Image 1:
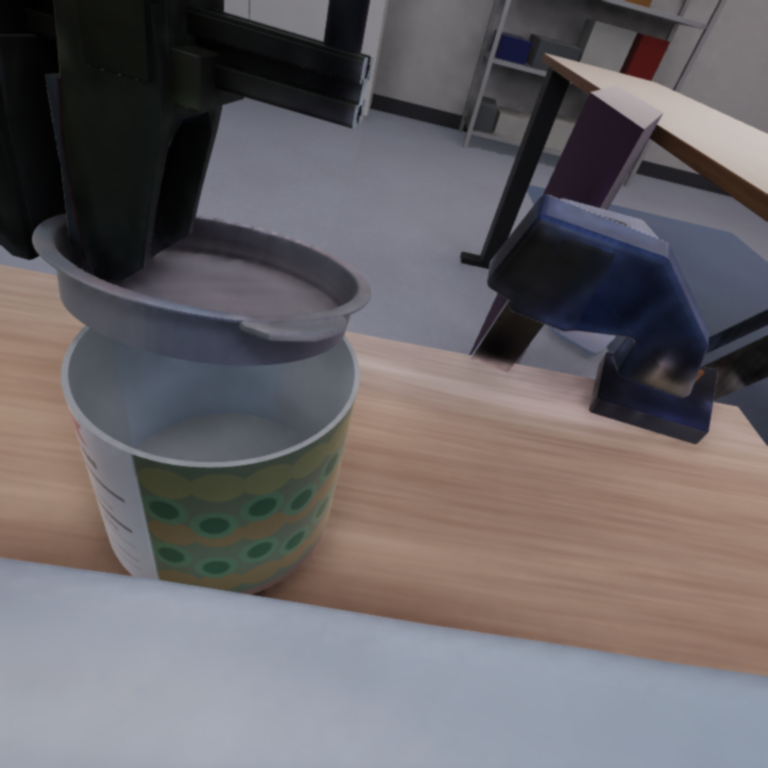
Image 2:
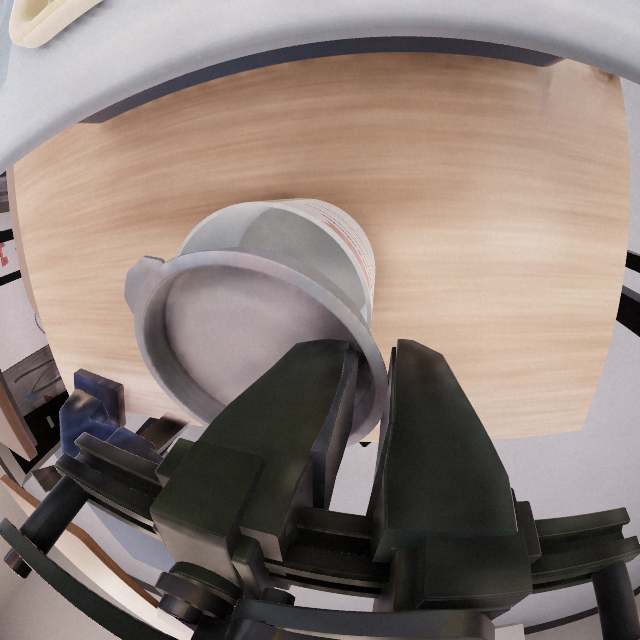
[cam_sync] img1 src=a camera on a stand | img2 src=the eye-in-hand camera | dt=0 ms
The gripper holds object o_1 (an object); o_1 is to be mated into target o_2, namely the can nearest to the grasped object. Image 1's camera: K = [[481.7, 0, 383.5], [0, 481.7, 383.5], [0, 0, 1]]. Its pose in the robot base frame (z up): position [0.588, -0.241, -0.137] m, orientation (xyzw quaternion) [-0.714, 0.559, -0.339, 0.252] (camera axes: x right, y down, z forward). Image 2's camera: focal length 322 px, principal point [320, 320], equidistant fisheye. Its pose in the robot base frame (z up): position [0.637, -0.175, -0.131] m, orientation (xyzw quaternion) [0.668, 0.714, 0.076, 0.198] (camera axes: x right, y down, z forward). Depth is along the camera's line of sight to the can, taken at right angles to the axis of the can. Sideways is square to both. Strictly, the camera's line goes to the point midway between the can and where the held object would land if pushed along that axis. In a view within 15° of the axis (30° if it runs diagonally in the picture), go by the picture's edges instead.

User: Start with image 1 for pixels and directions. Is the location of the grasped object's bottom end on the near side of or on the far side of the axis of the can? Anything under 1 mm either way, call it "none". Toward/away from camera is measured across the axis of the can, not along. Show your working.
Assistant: Image 1: leading end at [216, 300], can at [223, 357]
Image 2: leading end at [262, 352], can at [259, 313]
Let g be the gap along the axis, d the offset away from image 1's camera, and s the offset to the right in image 1
s ≈ -1.3 mm
In image 1 it looks 12.7 mm out along the axis: 0.77 g + 0.64 d = 12.7
In image 2 it looks 7.5 mm across the axis (right is positive): 0.91 d - 0.41 s = 7.5
Solving: g = 10.1 mm, d = 7.7 mm
So: Far side
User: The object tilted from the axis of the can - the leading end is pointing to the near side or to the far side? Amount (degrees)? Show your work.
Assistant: Leading end at [216, 300]
10 mm back along its center line: [221, 257]
If it were straight, that would be at [215, 260]
The difference has a component of 4.5 px to the far side
At about 2.32 px/mm, that's 4.5 / 2.32 = 1.9 mm
Its rear end leans asin(1.9 / 10) = 11° that way, so its leading end points to the near side
So: Near side, 11 degrees
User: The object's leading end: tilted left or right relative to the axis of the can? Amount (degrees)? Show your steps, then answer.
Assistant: Leading end at [216, 300]
10 mm back along its center line: [221, 257]
If it were straight, that would be at [215, 260]
The difference has a component of 5.6 px right
At about 4.97 px/mm, that's 5.6 / 4.97 = 1.1 mm
Its rear end leans asin(1.1 / 10) = 6° that way, so its leading end points left
So: Left, 6 degrees
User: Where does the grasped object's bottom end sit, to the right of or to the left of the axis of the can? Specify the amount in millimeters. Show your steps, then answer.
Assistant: Leading end at [216, 300], can at [223, 357]
Gap along the axis ≈ 10.3 mm
Pushed straight in, it lands at [217, 337]
Its miss has a component of 5.8 px left
Scale that way ≈ 4.53 px/mm
Offset = 5.8 / 4.53 = 1.3 mm
So: Left, 1.3 mm
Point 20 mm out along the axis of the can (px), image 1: [222, 280]
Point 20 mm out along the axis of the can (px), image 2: [230, 344]
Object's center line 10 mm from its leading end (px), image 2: [248, 378]
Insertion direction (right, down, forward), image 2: [0.18, -0.37, 0.91]
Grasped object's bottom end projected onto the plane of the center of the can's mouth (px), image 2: [274, 336]
